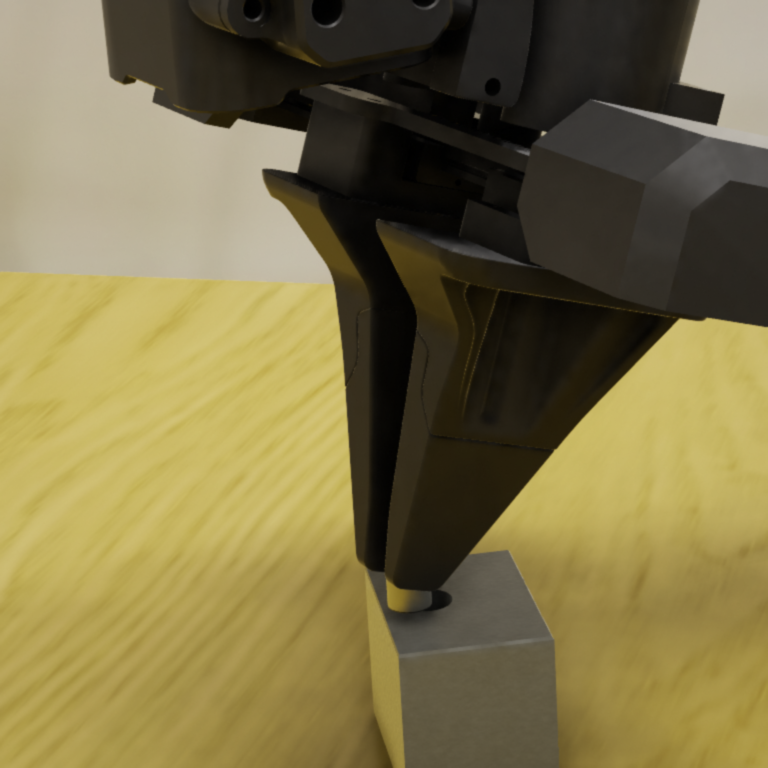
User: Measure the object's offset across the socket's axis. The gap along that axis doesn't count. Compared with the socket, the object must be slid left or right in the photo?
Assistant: Right
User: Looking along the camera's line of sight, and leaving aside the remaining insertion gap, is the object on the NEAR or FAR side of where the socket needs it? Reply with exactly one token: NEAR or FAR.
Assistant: NEAR
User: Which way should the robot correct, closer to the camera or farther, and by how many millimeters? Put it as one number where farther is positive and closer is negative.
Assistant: +4 mm
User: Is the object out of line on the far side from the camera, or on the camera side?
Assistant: On the camera side, 4 mm.
